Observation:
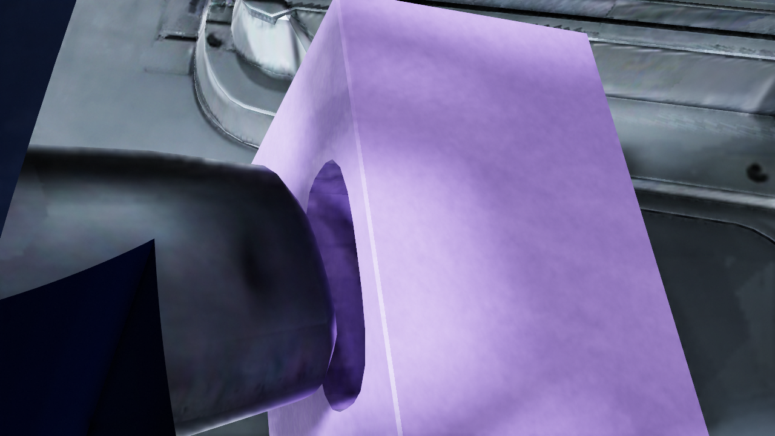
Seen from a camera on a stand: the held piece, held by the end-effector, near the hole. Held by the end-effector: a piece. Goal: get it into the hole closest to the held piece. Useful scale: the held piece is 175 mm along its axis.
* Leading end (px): (295, 280)
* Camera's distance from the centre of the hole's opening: 14.4 cm
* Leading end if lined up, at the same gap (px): (296, 281)
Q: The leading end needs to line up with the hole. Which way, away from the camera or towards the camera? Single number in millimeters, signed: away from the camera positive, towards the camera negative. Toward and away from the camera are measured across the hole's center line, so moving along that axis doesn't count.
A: 0
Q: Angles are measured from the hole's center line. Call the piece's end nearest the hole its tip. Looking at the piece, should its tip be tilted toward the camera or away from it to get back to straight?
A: toward
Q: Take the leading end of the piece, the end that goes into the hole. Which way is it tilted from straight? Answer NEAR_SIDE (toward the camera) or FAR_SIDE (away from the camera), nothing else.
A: FAR_SIDE
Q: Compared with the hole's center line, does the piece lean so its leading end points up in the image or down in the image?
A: Up
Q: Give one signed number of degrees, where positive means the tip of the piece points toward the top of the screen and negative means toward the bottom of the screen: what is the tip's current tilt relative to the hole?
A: 4
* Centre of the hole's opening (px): (332, 281)
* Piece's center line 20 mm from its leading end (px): (196, 288)
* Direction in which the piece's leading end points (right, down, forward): [0.72, -0.01, 0.69]
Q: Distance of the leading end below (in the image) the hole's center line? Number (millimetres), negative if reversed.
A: 0
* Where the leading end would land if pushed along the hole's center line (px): (331, 280)
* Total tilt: 20°
